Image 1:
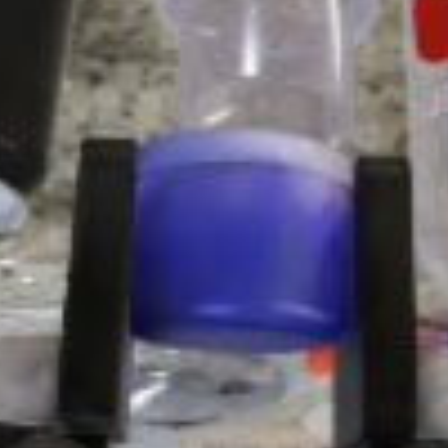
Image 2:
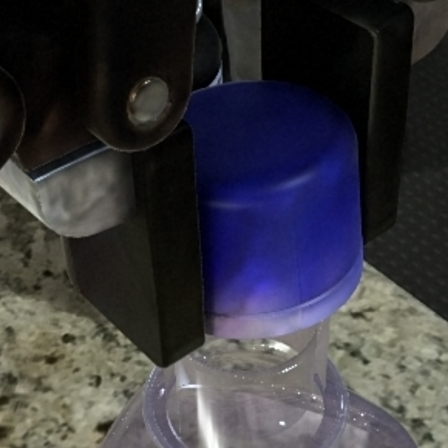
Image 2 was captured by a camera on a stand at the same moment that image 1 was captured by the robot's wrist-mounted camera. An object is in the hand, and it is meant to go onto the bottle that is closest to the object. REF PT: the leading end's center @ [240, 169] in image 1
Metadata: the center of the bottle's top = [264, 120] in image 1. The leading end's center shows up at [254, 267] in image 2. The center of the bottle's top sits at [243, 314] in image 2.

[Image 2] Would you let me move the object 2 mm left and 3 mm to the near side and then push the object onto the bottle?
Not yet. Swing the object's back end 5° right and 4° to the near side, pivoting on its leading end. Then make that move, and slide it straight on.
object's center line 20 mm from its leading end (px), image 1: [234, 316]
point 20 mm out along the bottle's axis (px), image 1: [258, 257]
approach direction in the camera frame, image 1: [0.04, -0.88, 0.48]
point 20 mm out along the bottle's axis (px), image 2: [242, 211]
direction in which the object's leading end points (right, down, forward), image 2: [0.15, 0.78, 0.61]
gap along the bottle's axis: 7 mm
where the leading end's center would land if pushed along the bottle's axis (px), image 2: [254, 302]
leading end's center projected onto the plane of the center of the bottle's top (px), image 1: [242, 122]
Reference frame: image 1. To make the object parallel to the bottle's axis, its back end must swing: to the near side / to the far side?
near side
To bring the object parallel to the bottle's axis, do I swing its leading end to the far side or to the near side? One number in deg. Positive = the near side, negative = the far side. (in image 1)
-6
